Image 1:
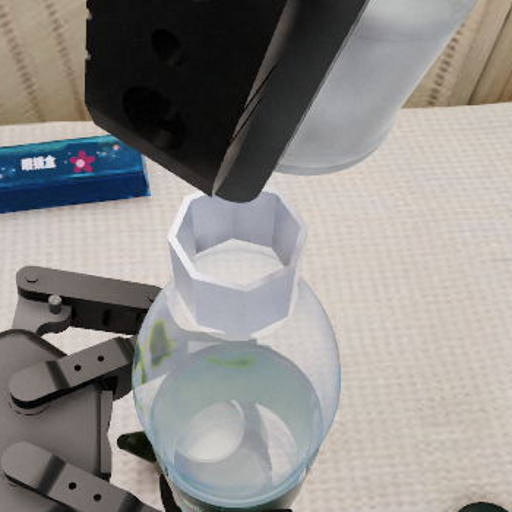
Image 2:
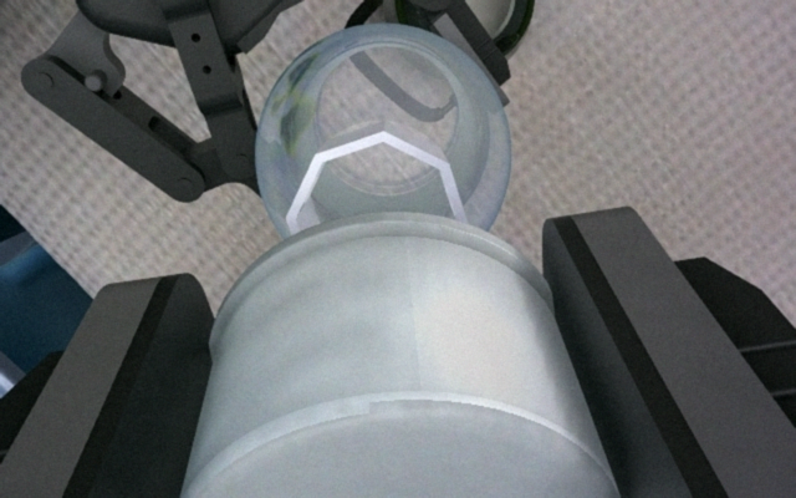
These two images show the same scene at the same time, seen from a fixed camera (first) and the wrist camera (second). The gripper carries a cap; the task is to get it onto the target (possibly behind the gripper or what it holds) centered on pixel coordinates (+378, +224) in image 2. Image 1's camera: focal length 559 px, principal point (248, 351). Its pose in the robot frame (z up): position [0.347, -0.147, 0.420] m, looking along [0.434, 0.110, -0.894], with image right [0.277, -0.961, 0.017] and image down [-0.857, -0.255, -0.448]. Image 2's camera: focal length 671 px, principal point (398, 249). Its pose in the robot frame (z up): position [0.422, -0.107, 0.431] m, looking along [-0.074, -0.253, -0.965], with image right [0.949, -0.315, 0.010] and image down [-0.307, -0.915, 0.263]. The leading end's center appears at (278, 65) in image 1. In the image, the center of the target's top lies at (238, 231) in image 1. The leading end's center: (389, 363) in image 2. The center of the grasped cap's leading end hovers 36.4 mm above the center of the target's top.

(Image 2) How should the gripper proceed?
Tilt the cap's back end 2° left and 17° toward the top of the picture, pivoting on its leading end. Shift the cap 1.8 mm left and 5.3 mm toward the top of the picture. Then slide it straight on.
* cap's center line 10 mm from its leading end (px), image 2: (394, 443)
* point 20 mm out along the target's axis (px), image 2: (375, 263)
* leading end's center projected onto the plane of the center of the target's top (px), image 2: (390, 259)
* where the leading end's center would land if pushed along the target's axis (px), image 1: (266, 238)
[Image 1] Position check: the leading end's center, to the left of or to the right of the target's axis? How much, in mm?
5.4 mm right
